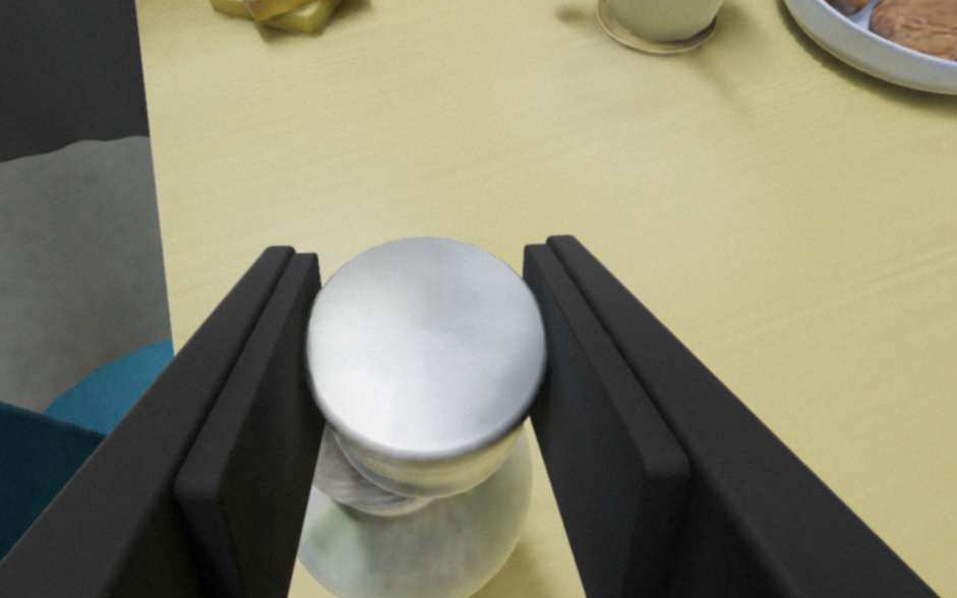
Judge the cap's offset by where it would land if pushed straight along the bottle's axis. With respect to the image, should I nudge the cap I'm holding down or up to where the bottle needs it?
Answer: down

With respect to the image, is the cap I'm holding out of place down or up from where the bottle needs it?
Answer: up

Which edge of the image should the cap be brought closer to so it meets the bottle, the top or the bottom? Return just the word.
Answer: bottom

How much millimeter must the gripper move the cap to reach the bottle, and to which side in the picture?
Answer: 8 mm to the left

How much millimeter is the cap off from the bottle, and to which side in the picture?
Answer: 8 mm to the right

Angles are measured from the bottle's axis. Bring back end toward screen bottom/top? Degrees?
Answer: Toward screen bottom, 6°

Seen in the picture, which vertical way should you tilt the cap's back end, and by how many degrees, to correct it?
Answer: Down, 6°
